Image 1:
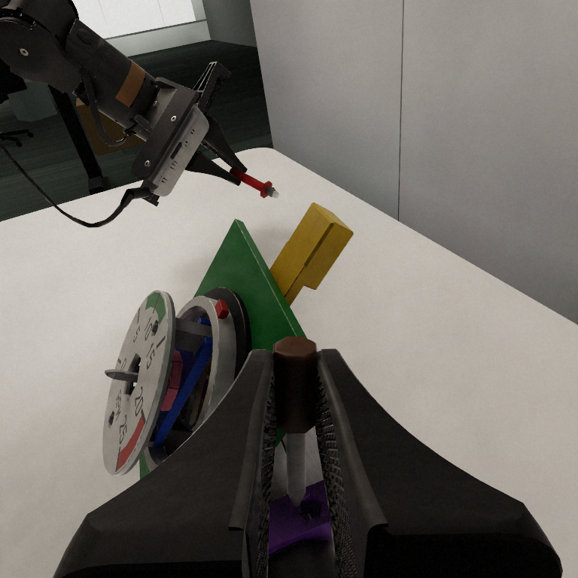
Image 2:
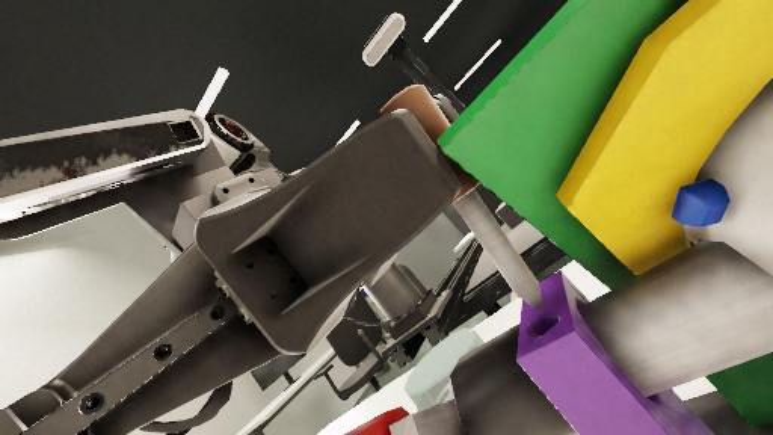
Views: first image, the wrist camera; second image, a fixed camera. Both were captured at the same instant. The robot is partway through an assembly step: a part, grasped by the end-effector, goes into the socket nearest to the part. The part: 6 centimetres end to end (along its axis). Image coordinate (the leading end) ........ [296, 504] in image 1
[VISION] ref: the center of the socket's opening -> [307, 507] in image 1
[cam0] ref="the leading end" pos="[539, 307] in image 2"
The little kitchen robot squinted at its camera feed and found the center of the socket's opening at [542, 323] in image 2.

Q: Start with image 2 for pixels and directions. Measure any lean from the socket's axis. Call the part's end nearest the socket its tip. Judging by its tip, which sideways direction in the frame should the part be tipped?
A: Right
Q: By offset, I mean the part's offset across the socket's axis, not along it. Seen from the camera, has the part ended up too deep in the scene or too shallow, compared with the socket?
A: Too deep
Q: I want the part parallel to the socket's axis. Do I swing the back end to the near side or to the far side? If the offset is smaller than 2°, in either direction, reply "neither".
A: far side
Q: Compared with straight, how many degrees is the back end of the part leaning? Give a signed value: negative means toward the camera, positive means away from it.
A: -13.6°
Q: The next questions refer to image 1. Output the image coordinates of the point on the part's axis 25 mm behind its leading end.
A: [295, 445]
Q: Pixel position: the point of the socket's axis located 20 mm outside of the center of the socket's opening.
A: [299, 475]
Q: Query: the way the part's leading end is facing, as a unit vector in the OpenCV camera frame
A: [0.01, 0.92, 0.39]
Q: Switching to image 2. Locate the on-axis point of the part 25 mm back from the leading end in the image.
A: [482, 224]
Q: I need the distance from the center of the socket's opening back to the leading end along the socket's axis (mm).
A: 2.4
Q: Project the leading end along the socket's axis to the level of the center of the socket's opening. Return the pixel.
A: [546, 315]
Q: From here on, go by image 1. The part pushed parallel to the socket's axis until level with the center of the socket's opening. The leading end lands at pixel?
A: [297, 507]
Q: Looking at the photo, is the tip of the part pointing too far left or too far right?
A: It's pointing too far left.
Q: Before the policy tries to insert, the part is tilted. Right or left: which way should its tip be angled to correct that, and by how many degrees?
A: Right, 9.9 degrees
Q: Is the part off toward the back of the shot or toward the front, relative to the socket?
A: Toward the back
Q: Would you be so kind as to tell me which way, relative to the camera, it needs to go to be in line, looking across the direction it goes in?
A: Toward the camera
